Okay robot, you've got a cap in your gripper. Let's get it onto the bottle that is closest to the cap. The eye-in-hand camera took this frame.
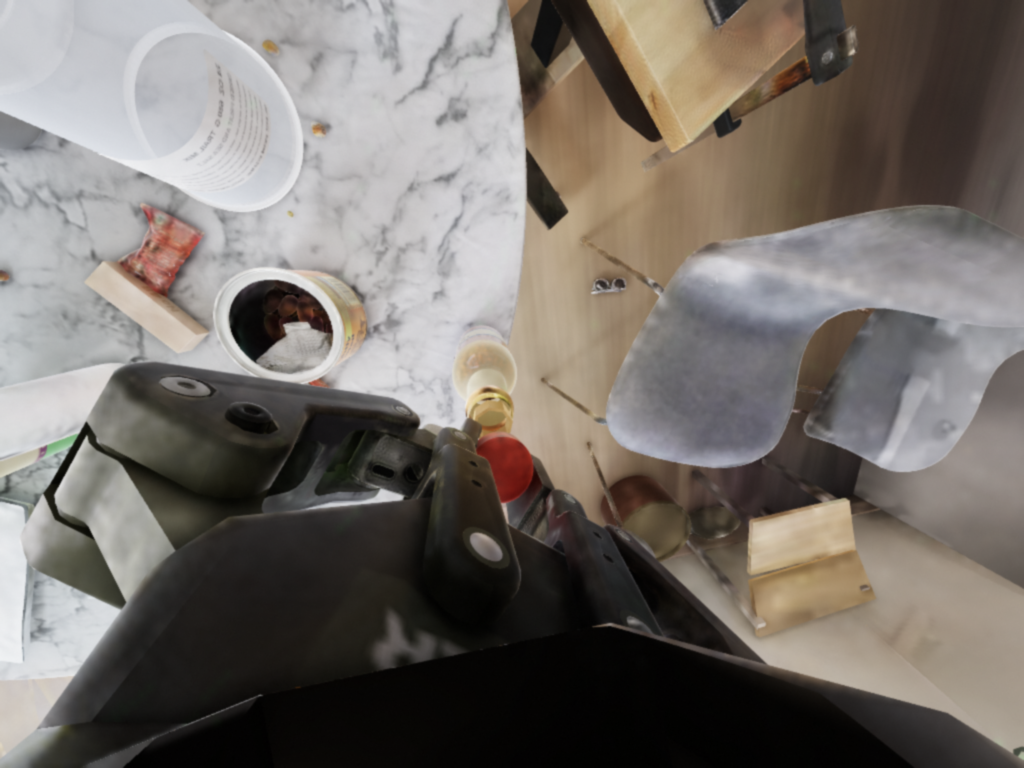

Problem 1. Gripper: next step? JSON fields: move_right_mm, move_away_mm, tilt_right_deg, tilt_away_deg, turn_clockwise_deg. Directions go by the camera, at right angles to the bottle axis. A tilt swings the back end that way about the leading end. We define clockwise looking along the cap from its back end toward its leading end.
{"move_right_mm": 0.1, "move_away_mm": -3.7, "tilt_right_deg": -5, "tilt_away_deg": 18, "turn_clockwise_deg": 0}
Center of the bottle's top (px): (492, 426)
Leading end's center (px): (498, 461)
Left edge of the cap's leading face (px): (467, 467)
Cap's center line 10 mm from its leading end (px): (501, 468)
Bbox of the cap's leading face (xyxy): [468, 431, 526, 491]
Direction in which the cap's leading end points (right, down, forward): [-0.17, 0.00, 0.99]
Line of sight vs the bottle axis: 26°
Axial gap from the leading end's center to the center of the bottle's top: 25.4 mm
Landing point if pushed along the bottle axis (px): (493, 432)
